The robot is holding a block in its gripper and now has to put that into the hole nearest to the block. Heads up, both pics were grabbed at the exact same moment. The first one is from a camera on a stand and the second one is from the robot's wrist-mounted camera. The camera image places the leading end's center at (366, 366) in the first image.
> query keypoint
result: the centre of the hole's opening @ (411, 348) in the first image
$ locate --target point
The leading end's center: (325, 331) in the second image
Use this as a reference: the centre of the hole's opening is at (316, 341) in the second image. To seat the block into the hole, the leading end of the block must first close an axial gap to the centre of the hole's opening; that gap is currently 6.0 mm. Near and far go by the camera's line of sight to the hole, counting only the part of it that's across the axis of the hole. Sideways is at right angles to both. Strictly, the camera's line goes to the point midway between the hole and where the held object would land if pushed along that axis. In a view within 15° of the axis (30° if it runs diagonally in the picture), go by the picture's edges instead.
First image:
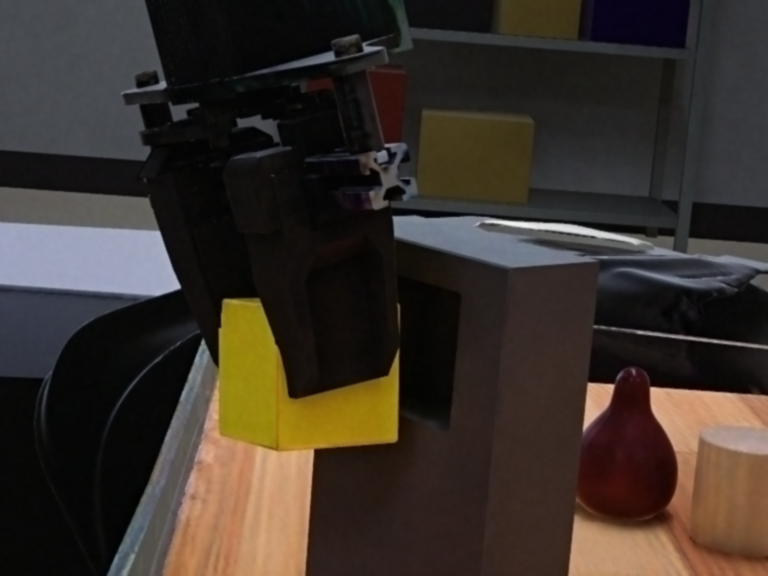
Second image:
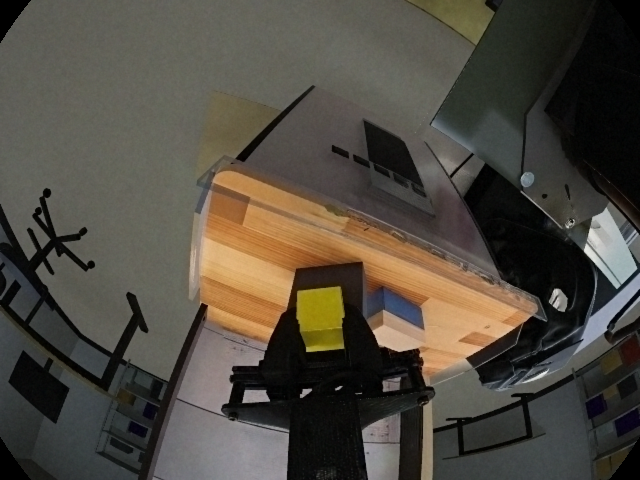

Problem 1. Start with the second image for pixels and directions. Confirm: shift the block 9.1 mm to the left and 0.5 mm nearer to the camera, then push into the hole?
No. Swing the block's tail end 7 degrees to the left and 5 degrees further from the camera, pivoting on its leading end. Roll it 8 degrees clockwise, as seen from its tail end. Then make that move, and push it straight in.
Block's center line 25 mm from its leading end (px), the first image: (264, 372)
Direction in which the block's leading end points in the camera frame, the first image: [0.85, -0.02, 0.52]
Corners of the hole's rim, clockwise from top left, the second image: (299, 324), (337, 322), (334, 361), (293, 361)
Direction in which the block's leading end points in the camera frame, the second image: [0.12, 0.74, 0.66]
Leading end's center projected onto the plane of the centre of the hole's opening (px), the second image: (327, 335)
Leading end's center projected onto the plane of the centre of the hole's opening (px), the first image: (387, 364)
